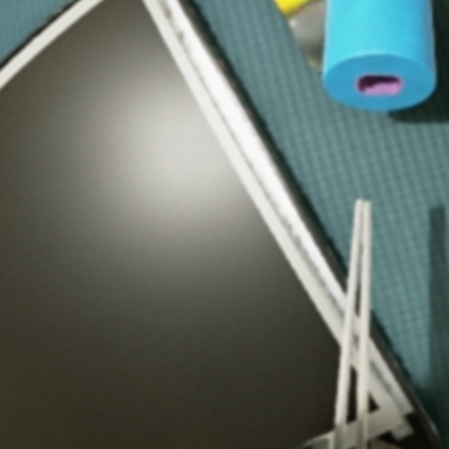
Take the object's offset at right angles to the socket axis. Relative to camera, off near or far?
Far

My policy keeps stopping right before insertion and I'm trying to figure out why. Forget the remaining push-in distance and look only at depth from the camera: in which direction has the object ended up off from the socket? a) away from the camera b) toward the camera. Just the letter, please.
a

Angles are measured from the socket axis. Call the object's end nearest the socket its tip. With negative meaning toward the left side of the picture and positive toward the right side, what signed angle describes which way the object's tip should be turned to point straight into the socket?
-2°

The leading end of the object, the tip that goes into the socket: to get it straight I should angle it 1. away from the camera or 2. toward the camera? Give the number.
1

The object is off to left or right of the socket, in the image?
Left

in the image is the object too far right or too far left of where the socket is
too far left

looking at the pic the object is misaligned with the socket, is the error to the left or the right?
to the left
